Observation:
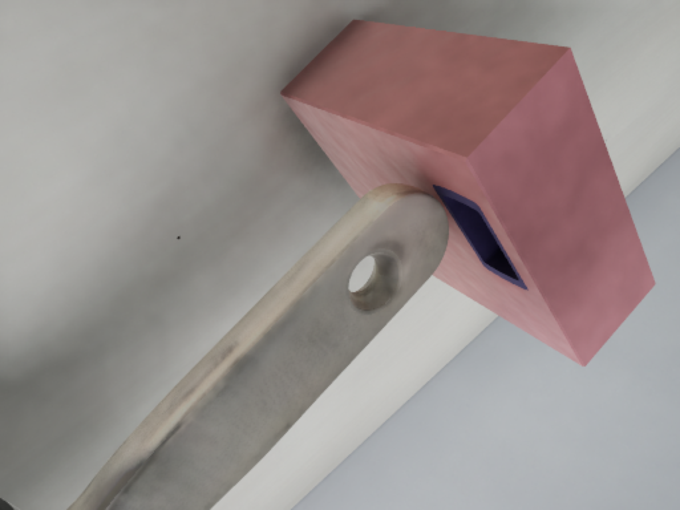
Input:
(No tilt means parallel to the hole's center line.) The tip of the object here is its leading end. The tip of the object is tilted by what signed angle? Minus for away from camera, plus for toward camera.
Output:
-4°
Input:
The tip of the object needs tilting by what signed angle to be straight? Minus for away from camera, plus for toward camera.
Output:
+4°
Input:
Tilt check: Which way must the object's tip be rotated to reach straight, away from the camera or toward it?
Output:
The tip must be rotated 4° toward the camera.
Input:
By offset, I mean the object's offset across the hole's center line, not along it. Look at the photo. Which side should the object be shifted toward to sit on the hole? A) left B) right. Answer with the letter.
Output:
B
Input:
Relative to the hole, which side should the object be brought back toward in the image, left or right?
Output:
Right
